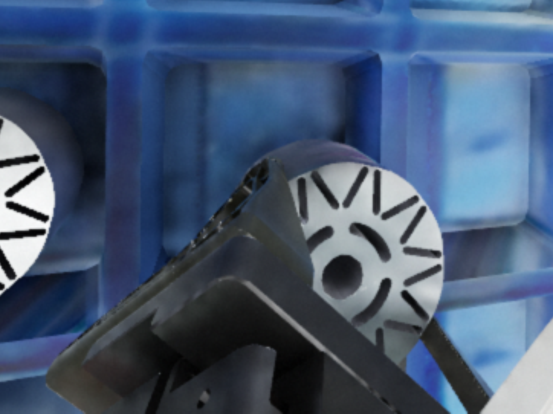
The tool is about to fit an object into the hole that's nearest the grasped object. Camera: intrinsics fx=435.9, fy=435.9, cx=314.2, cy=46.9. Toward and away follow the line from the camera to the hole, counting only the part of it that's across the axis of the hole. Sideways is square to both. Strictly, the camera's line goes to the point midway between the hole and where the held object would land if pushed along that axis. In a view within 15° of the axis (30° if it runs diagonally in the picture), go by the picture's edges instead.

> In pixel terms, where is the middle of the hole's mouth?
(269, 176)
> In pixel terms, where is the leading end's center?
(311, 228)
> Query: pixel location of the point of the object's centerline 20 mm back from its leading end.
(325, 249)
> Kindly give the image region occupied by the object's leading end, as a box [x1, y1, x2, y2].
[221, 139, 393, 318]
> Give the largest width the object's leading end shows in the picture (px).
187
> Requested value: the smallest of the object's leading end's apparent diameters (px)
166
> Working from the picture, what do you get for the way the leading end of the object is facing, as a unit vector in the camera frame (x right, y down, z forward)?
[-0.25, 0.01, 0.97]
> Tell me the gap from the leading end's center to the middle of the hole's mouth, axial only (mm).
5
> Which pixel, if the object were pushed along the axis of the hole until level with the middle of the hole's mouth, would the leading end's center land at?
(309, 223)
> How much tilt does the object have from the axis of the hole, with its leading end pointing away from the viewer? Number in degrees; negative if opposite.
1
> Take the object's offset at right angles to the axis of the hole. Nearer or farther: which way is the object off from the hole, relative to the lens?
Farther
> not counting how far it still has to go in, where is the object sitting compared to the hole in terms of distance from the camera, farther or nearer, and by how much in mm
farther, 27 mm
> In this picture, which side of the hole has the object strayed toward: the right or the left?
It has strayed toward the right.
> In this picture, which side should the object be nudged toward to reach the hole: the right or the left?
It should be nudged toward the left.
